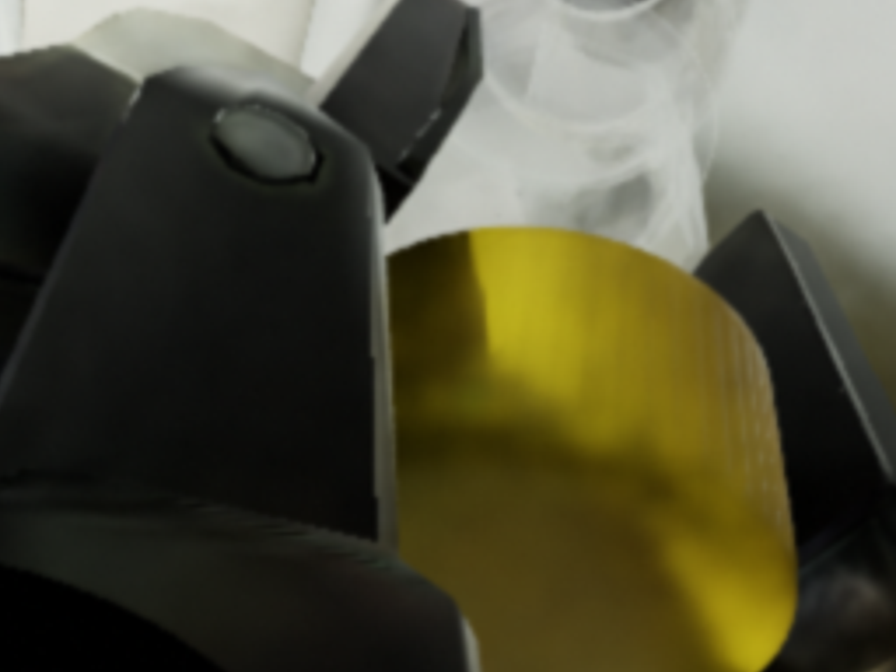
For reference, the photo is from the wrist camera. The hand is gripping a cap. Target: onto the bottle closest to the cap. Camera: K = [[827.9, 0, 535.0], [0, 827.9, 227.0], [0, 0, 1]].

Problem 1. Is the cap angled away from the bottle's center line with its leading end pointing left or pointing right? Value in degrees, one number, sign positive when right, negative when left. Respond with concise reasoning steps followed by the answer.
Leading end at [536, 402]
10 mm back along its center line: [522, 517]
If it were straight, that would be at [522, 517]
The difference has a component of 0.1 px right
At about 14.92 px/mm, that's 0.1 / 14.92 = 0.0 mm
Its rear end leans asin(0.0 / 10) = 0° that way
Answer: 0

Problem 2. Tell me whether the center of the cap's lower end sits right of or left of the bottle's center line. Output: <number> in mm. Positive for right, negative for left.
1.8

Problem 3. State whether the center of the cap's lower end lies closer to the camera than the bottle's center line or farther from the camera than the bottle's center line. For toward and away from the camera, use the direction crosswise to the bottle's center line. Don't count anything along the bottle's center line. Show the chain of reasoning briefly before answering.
Leading end at [536, 402], bottle at [536, 244]
Gap along the axis ≈ 14.1 mm
Pushed straight on, it lands at [551, 282]
Its miss has a component of 35.9 px farther from the camera
Scale that way ≈ 8.67 px/mm
Offset = 35.9 / 8.67 = 4.1 mm
Answer: farther
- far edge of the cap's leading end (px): [517, 529]
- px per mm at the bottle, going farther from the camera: 9.0
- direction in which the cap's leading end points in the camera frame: [0.09, -0.61, 0.79]
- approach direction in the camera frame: [0.09, -0.60, 0.79]
